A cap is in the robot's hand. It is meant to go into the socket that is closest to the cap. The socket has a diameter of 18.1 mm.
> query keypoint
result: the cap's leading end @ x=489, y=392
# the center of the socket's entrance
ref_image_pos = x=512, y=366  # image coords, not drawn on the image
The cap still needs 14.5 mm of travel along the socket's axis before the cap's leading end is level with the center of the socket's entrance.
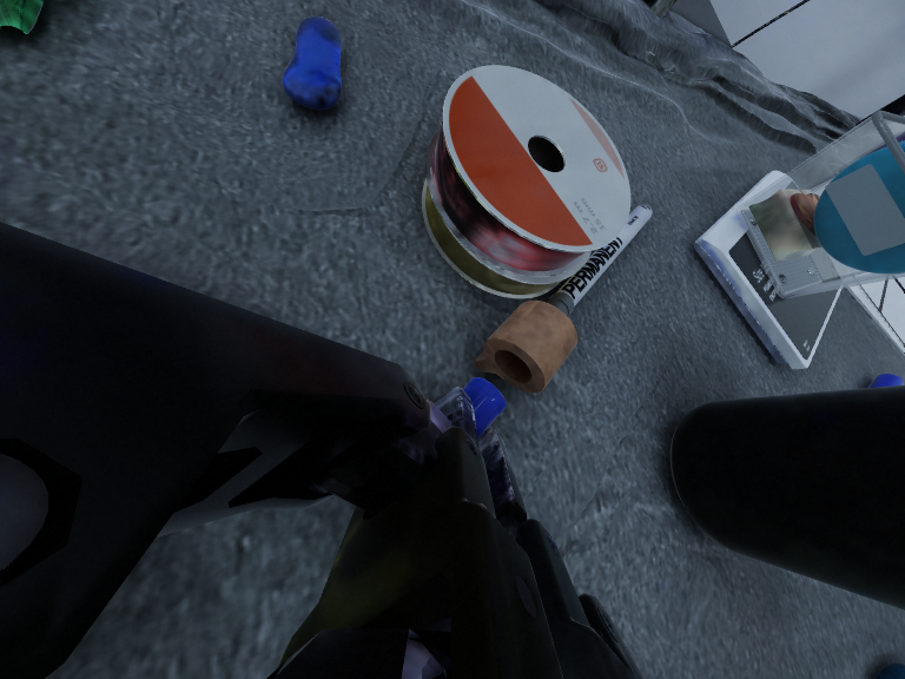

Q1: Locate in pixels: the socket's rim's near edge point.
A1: x=519, y=357

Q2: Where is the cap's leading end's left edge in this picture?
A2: x=472, y=377

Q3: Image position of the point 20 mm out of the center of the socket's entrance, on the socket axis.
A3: x=482, y=401

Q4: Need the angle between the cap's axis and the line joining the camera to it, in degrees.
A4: 67°

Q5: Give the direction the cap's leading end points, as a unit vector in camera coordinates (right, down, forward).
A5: [0.66, -0.62, 0.42]

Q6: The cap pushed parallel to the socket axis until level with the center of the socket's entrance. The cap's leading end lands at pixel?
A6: x=510, y=367

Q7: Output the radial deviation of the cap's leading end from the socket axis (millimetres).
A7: 1.7 mm
